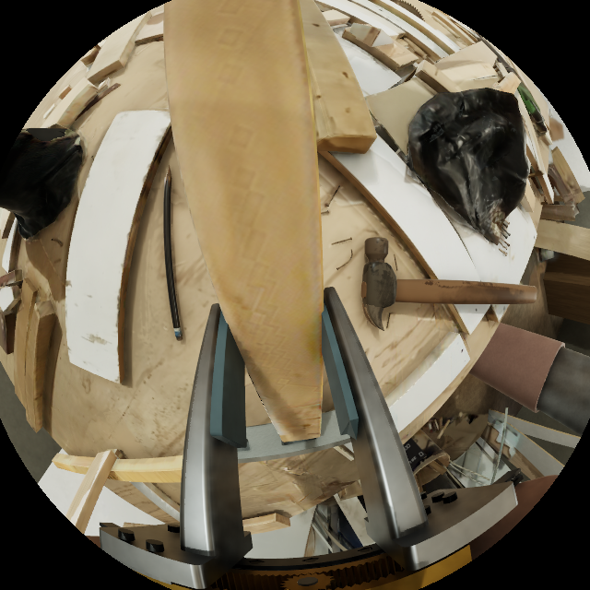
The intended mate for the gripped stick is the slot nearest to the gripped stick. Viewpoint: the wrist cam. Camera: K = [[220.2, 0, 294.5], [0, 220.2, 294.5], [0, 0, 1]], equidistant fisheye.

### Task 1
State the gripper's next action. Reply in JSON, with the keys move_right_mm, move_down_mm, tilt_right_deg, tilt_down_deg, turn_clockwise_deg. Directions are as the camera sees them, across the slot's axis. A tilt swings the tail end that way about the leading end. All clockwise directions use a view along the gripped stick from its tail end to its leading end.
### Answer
{"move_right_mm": -3.6, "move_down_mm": -1.0, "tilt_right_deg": 0, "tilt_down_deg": 5, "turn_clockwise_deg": -4}

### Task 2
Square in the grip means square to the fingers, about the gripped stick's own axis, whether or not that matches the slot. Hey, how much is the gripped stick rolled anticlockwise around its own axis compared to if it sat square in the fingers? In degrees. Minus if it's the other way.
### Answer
0
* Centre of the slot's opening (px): [298, 436]
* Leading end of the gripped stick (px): [300, 434]
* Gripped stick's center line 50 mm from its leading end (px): [296, 414]
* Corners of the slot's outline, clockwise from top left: [279, 434], [313, 427], [316, 438], [281, 445]
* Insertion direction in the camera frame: [0.08, 0.72, 0.69]
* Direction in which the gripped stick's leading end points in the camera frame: [0.08, 0.78, 0.62]
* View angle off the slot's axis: 10°
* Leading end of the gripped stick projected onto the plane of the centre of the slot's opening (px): [302, 437]
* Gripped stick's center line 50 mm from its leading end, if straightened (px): [296, 421]
